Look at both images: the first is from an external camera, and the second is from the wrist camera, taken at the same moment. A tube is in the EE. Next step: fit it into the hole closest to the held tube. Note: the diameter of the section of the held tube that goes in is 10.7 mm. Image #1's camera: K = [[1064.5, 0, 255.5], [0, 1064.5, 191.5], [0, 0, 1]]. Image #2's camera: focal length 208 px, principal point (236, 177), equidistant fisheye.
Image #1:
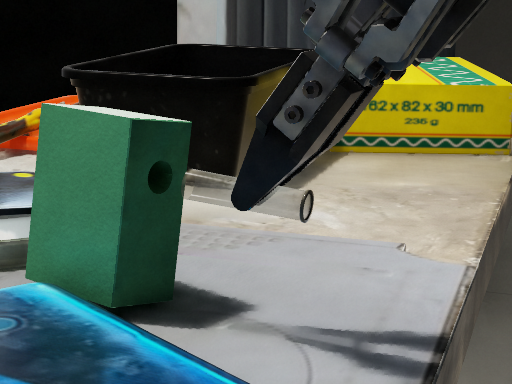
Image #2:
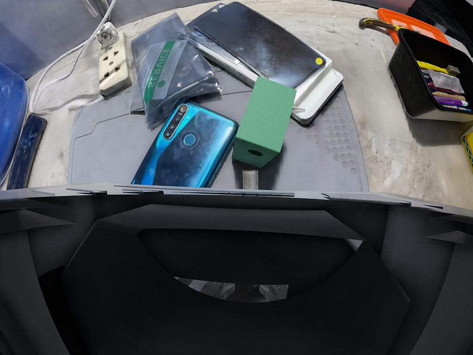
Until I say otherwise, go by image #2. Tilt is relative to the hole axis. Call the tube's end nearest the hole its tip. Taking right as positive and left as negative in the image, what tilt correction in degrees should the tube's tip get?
19.6°

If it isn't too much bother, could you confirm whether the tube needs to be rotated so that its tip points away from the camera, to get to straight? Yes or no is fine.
Yes
